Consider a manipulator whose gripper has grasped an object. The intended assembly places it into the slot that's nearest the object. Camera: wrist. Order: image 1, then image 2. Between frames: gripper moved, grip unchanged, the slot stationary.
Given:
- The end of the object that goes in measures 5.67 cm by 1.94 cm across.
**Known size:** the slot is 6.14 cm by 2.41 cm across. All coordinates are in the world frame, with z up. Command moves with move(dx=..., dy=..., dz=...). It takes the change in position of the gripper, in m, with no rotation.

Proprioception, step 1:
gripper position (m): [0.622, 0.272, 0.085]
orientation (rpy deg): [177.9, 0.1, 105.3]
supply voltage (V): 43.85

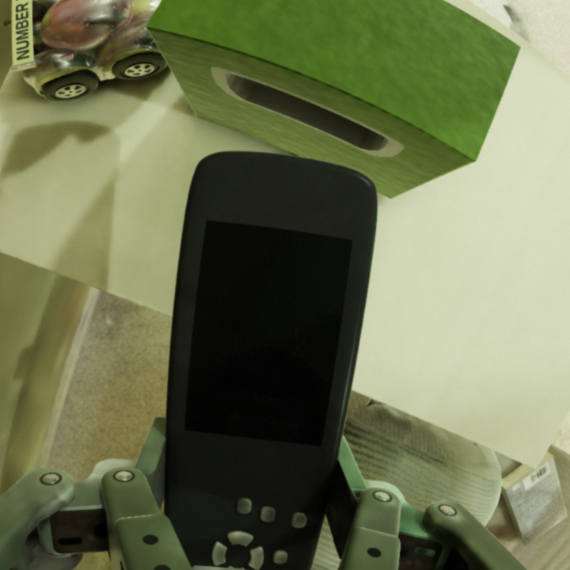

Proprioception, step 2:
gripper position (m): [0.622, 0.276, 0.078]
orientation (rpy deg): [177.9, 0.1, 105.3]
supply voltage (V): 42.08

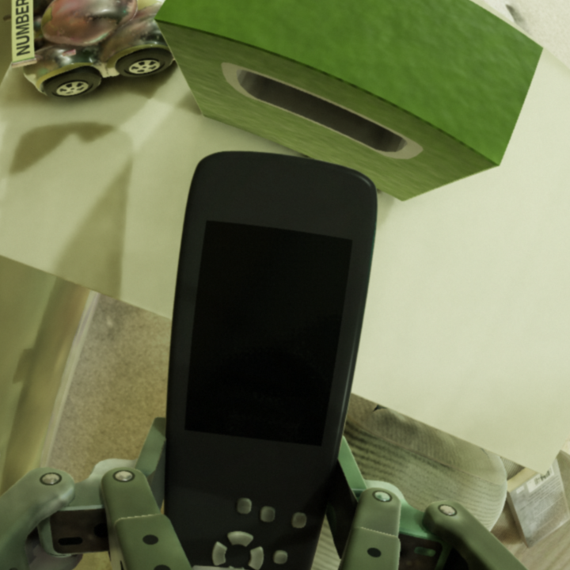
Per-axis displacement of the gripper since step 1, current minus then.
[0.000, 0.004, -0.007]

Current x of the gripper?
0.622

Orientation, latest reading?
[177.9, 0.1, 105.3]
